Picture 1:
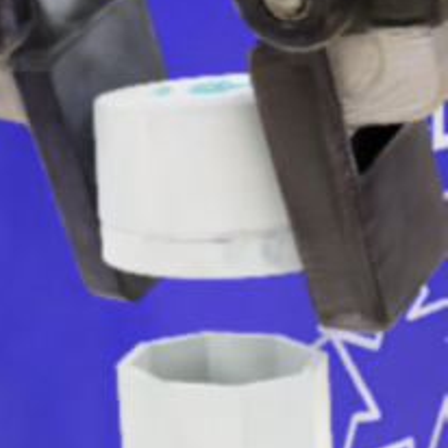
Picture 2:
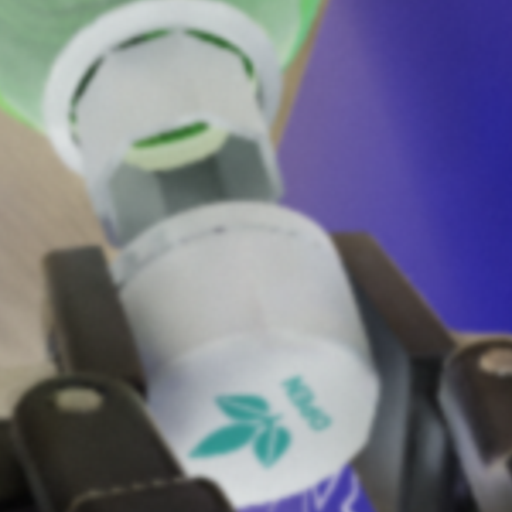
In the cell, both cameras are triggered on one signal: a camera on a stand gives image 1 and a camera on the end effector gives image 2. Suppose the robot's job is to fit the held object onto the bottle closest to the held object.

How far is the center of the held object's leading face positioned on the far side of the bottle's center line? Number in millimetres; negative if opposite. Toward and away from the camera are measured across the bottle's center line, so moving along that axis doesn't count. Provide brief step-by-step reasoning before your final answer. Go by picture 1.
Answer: Picture 1: leading end at (226, 251), bottle at (220, 358)
Picture 2: leading end at (218, 295), bottle at (188, 193)
Let g be the gap along the axis, d the offset away from picture 1's camera, and s the offset to the right in picture 1
s ≈ 1.3 mm
In picture 1 it looks 13.3 mm out along the axis: 0.96 g + 0.29 d = 13.3
In picture 2 it looks 12.6 mm out along the axis: 0.66 g + 0.71 d + 0.23 s = 12.6
Solving: g = 12.0 mm, d = 6.2 mm
So: 6.2
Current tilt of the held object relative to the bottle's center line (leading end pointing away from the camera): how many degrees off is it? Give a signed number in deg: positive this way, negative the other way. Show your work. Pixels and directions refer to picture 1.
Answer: If it were straight, the held object would be seen about 77° from end-on
It's seen about 77° from end-on
Its tail end leans 77 - 77 = 0°
So: 0
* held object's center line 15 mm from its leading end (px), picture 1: (218, 133)
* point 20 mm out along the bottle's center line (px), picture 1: (211, 199)
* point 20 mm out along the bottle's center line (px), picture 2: (216, 309)
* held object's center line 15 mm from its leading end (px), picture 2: (242, 389)
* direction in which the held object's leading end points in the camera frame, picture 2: [-0.03, -0.60, 0.80]
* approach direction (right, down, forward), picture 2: [-0.03, -0.60, 0.80]
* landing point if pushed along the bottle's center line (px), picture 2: (201, 227)
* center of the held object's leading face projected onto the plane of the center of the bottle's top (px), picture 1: (231, 344)
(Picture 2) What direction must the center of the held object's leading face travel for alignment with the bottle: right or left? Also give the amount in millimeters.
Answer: left, 0.5 mm
